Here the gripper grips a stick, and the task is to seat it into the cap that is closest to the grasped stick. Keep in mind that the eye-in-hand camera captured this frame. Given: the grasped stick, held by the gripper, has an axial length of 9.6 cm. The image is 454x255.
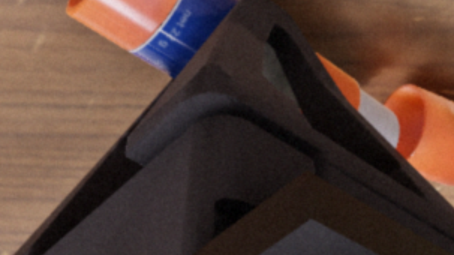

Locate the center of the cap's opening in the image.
(398, 124)
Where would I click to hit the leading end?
(369, 143)
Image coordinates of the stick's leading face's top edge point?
(387, 108)
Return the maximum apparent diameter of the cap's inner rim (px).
80 px
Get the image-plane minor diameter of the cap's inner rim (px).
45 px
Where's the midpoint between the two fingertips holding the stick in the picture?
(237, 38)
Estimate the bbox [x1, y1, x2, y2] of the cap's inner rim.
[375, 87, 424, 164]
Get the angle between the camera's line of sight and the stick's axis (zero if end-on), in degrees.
52.3°
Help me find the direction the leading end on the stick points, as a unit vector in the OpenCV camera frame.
[0.72, 0.54, 0.42]
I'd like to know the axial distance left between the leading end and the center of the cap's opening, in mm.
11 mm
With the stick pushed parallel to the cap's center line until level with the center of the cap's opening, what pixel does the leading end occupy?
(398, 154)
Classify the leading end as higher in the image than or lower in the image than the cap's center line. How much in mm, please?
Lower, 9 mm
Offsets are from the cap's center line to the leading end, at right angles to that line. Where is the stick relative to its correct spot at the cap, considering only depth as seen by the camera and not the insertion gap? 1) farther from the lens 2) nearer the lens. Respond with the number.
2
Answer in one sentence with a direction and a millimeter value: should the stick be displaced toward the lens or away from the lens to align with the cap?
It should be displaced 5 mm away from the lens.
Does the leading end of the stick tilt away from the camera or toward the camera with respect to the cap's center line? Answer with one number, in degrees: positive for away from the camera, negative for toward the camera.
6.1
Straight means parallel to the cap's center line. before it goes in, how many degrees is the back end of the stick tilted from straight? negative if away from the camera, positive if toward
+6.1°
